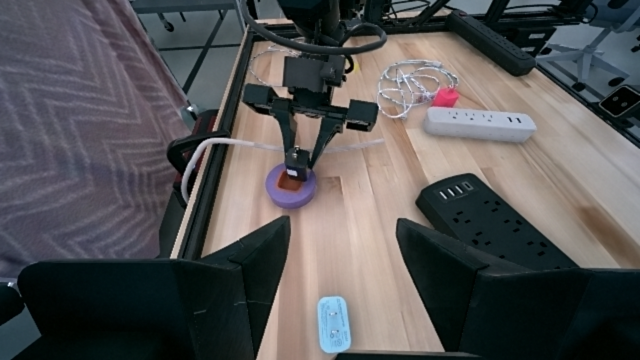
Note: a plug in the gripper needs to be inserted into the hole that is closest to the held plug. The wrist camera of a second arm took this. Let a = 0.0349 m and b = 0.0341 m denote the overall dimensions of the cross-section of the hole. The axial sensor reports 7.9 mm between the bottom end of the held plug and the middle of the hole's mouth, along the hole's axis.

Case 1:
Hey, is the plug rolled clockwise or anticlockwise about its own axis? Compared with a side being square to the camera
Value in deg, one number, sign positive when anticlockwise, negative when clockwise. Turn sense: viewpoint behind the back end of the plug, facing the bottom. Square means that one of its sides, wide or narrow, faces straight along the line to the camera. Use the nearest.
-24
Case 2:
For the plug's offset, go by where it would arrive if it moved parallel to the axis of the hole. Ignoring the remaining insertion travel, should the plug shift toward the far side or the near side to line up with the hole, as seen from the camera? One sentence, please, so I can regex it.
It should shift toward the near side.
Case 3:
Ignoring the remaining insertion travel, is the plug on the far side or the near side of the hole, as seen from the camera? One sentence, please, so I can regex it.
It is on the far side.
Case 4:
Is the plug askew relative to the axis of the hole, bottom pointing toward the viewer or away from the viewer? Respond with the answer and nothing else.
away
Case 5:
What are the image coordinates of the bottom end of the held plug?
[299, 172]
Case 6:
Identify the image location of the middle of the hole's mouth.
[290, 180]
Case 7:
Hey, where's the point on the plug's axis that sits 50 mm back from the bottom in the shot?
[296, 152]
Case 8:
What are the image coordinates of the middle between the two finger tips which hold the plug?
[299, 167]
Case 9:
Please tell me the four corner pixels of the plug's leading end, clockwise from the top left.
[292, 162], [312, 166], [307, 183], [286, 179]
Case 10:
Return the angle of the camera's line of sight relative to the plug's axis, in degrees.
32 degrees
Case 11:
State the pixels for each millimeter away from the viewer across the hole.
0.5
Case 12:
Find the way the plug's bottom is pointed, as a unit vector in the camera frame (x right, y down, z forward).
[0.00, 0.49, 0.87]
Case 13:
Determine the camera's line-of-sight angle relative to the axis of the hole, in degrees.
36 degrees
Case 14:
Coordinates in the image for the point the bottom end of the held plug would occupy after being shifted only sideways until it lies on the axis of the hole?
[290, 177]
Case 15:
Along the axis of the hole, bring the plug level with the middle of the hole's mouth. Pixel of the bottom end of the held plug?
[300, 175]
